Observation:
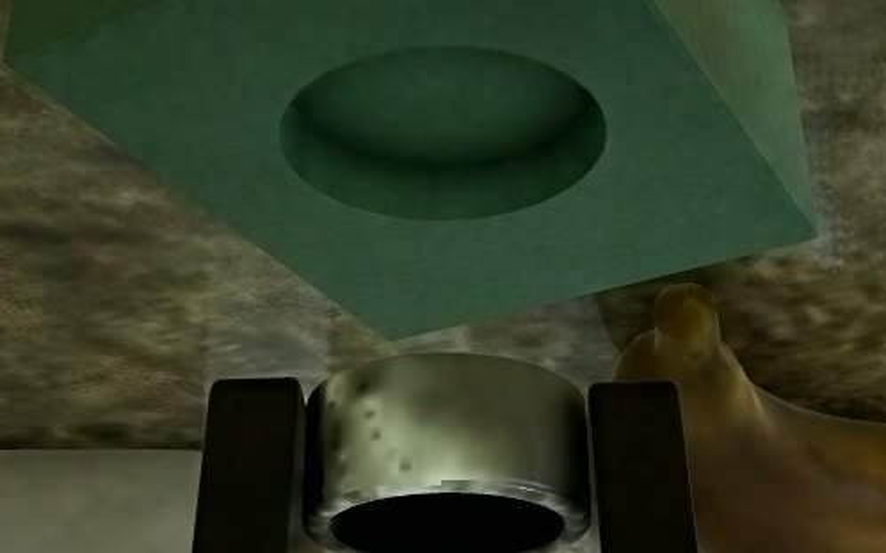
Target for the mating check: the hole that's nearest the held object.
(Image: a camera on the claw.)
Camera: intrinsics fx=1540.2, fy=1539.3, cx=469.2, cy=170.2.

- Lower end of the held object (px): [446, 405]
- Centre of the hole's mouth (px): [443, 140]
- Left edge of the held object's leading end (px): [306, 406]
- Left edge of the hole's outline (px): [279, 142]
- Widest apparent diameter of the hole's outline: 327 px
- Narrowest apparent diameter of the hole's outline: 175 px
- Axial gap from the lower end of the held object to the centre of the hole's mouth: 24.0 mm
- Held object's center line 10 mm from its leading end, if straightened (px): [447, 518]
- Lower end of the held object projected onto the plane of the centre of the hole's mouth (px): [443, 166]
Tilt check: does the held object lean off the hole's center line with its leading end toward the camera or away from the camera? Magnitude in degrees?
1 deg toward
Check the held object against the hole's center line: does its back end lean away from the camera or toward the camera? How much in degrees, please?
1 deg away
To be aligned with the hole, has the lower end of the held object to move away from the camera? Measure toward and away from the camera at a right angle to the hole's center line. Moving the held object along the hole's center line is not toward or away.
No
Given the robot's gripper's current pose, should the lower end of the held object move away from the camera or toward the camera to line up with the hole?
Toward
